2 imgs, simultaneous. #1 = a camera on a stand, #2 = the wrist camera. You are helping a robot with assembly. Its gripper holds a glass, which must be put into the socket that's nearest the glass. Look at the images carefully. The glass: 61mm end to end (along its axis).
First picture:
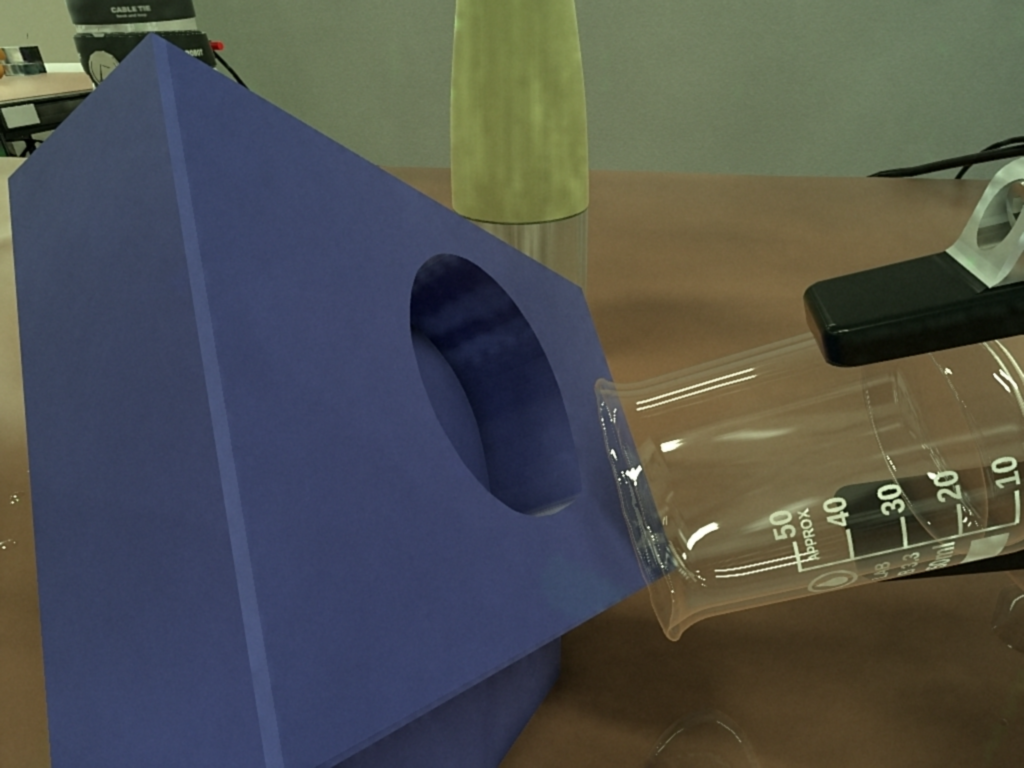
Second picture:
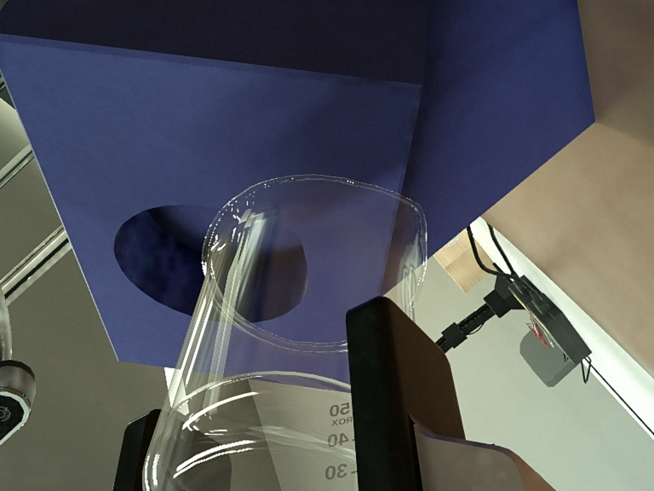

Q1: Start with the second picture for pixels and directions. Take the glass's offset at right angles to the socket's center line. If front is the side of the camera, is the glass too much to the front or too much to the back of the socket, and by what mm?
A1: Too much to the front, 22.8 mm.

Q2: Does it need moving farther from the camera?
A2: Yes.

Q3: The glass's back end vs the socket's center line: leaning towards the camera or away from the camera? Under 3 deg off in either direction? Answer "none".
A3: Towards

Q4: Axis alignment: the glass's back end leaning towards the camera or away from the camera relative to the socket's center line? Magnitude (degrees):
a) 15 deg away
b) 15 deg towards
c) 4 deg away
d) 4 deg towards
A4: b

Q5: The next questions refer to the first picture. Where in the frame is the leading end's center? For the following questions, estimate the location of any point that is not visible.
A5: (634, 513)

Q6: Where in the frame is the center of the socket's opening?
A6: (508, 390)

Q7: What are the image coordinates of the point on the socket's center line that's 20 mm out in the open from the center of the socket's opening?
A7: (608, 346)

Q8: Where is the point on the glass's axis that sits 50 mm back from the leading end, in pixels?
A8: (916, 443)

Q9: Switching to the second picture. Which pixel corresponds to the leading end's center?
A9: (321, 265)

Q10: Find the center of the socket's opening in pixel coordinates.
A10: (217, 268)

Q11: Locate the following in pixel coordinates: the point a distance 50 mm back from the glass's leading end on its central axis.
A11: (299, 459)

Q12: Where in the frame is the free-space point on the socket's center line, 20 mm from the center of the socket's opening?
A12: (198, 337)

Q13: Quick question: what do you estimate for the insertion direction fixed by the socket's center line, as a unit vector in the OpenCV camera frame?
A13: [0.12, -0.78, 0.62]

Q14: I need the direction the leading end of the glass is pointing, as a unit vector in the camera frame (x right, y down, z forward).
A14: [0.06, -0.59, 0.80]

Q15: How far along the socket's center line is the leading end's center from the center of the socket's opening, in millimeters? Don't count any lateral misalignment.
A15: 8.6 mm

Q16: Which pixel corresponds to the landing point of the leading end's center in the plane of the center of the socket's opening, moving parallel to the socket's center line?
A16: (326, 234)

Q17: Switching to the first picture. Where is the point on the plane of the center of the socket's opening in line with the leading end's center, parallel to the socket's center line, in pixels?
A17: (593, 526)
